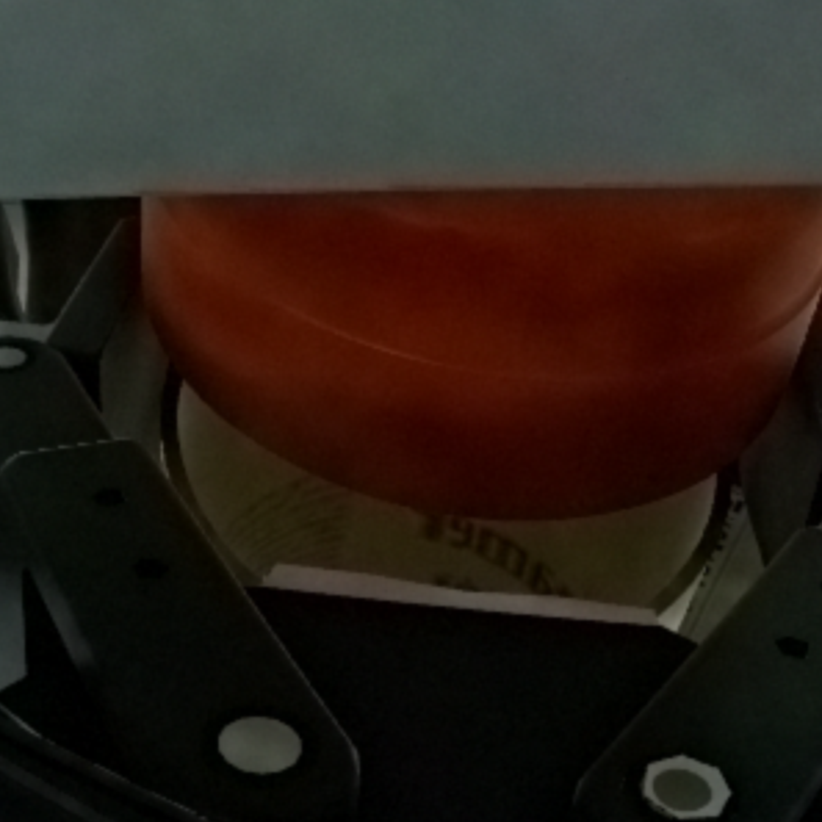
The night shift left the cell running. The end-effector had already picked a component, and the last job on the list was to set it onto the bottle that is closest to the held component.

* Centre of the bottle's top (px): [449, 417]
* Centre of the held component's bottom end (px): [471, 278]
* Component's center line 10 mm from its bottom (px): [485, 205]
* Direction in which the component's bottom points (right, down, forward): [-0.14, 0.79, 0.60]
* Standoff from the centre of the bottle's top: 16.3 mm
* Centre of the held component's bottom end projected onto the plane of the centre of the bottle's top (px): [453, 375]
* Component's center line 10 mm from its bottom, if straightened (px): [484, 212]
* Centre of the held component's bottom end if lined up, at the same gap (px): [467, 321]

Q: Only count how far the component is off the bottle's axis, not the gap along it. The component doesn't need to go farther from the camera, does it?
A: No, it doesn't.

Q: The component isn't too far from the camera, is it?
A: Yes, it is.

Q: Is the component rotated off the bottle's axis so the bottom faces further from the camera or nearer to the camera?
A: Nearer

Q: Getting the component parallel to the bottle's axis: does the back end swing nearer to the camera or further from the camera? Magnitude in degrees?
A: Nearer, 7 deg
